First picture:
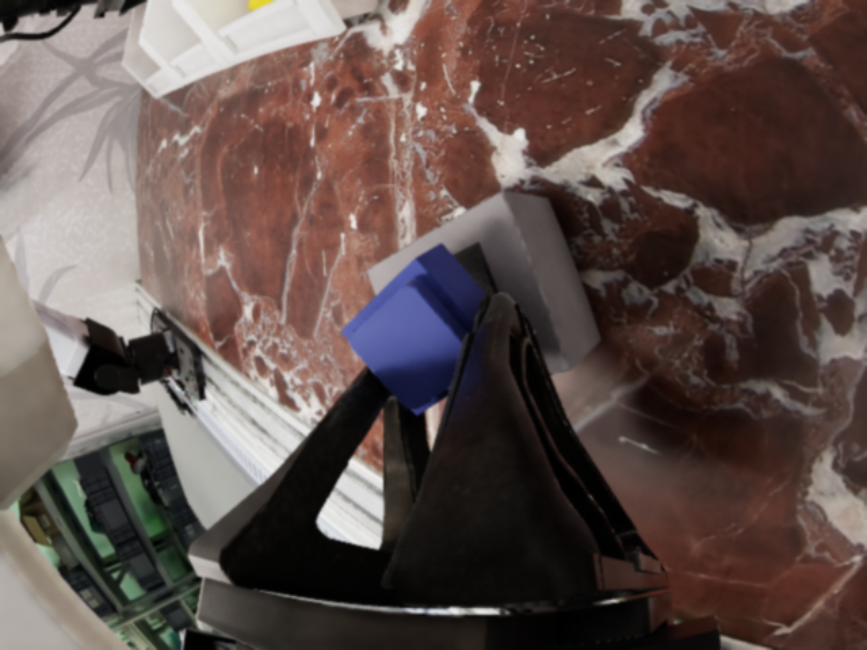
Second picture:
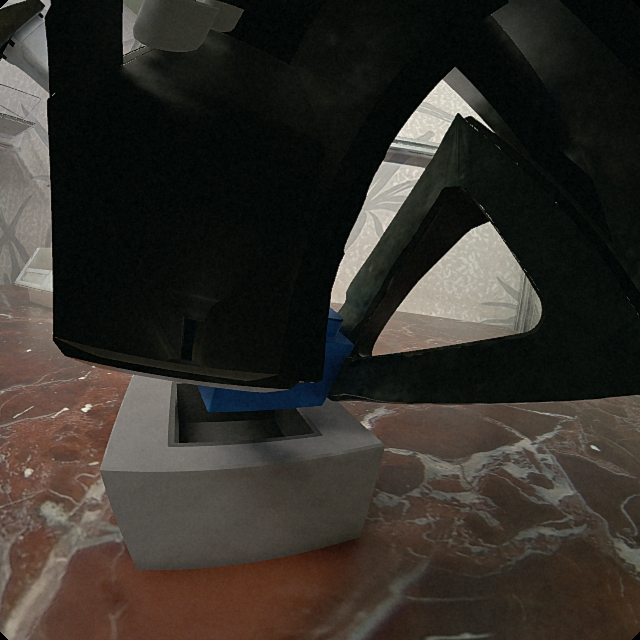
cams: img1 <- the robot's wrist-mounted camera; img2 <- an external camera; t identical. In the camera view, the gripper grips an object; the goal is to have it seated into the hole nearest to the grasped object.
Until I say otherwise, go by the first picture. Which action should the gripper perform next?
Tilt the object's rear end 14° toward the top of the picture and 14° to the far side, pivoting on its leading end. Roll it 15° clockwise, as seen from its rear end. Shift the object 1 mm toward the bottom of the picture and 3 mm to the far side. Then guide it straight in.
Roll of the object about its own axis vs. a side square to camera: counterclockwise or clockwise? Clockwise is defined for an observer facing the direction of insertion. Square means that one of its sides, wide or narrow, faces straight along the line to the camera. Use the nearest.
clockwise
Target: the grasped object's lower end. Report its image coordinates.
[440, 317]
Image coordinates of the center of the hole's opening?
[455, 316]
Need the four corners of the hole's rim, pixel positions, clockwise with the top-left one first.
[402, 285], [476, 248], [515, 353], [435, 374]
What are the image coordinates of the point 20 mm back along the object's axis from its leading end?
[414, 345]
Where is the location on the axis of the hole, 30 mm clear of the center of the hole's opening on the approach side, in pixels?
[390, 338]
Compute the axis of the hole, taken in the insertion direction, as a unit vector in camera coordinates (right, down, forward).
[0.61, -0.21, 0.76]
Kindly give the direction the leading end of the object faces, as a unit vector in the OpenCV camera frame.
[0.34, -0.37, 0.86]
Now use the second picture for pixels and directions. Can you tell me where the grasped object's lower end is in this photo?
[246, 369]
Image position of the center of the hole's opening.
[235, 406]
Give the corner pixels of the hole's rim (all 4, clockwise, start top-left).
[176, 383], [276, 381], [315, 433], [174, 443]
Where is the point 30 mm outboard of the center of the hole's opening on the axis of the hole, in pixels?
[240, 297]
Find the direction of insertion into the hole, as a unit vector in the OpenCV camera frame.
[-0.11, 0.98, 0.18]
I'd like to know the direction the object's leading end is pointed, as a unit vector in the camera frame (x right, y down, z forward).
[-0.40, 0.87, 0.29]
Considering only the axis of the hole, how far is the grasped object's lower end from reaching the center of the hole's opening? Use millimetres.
11 mm
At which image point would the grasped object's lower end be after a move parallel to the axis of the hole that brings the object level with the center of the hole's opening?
[244, 404]
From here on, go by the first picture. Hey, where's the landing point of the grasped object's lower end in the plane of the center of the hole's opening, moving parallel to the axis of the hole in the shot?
[460, 310]
